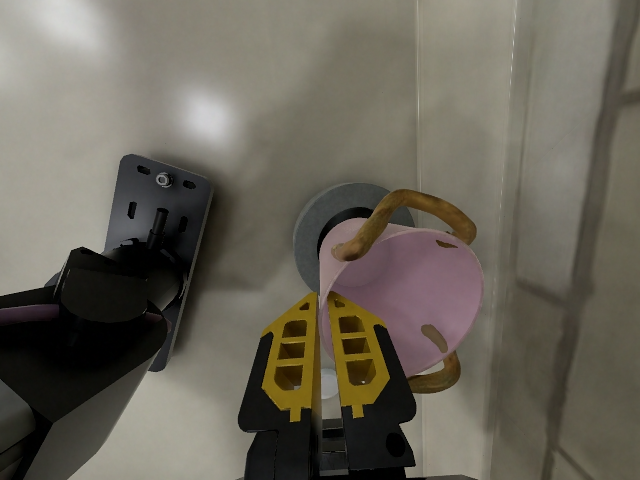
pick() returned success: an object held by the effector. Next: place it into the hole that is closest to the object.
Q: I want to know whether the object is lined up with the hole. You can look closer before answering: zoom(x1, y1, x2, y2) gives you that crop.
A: zoom(290, 160, 470, 340)
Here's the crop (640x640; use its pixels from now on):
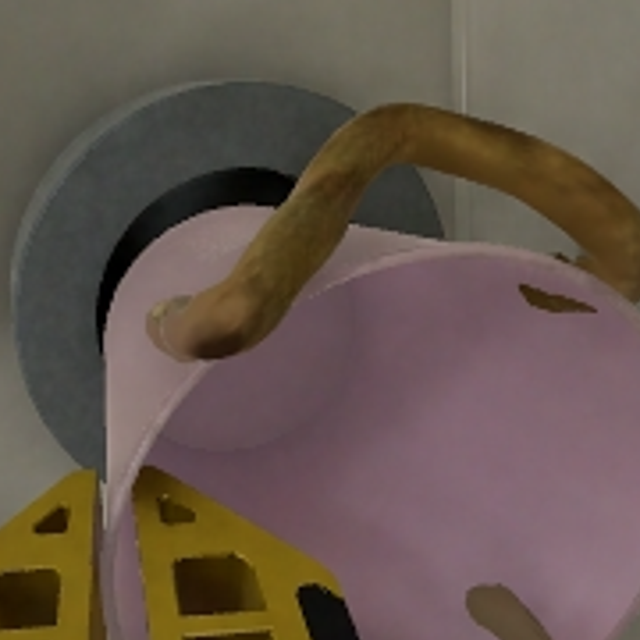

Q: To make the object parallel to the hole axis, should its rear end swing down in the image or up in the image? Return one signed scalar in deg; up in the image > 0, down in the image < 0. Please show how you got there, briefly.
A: Leading end at (234, 334)
50 mm back along its center line: (309, 425)
If it were straight, that would be at (304, 407)
The difference has a component of 18.6 px down in the image
At about 4.53 px/mm, that's 18.6 / 4.53 = 4.1 mm
Its rear end leans asin(4.1 / 50) = 5° that way, so its leading end points up in the image
So: +5

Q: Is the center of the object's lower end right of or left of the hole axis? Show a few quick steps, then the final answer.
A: Leading end at (234, 334), hole at (239, 312)
Gap along the axis ≈ 5.8 mm
Pushed straight in, it lands at (228, 328)
Its miss has a component of 10.5 px left
Scale that way ≈ 3.61 px/mm
Offset = 10.5 / 3.61 = 2.9 mm
So: left

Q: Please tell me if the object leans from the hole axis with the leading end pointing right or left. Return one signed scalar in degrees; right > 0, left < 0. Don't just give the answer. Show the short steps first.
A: Leading end at (234, 334)
50 mm back along its center line: (309, 425)
If it were straight, that would be at (304, 407)
The difference has a component of 6.6 px right
At about 4.65 px/mm, that's 6.6 / 4.65 = 1.4 mm
Its rear end leans asin(1.4 / 50) = 2° that way, so its leading end points left
So: -2

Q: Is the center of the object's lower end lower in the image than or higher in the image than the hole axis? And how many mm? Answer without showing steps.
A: lower, 4.2 mm

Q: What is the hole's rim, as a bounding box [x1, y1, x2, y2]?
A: [96, 167, 376, 446]

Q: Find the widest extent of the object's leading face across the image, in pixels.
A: 267 px

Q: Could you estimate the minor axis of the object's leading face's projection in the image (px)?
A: 235 px

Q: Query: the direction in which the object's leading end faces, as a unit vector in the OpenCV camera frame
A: [-0.17, -0.32, 0.93]

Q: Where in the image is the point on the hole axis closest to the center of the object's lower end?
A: (246, 318)

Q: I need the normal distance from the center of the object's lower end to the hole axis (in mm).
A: 5.1 mm
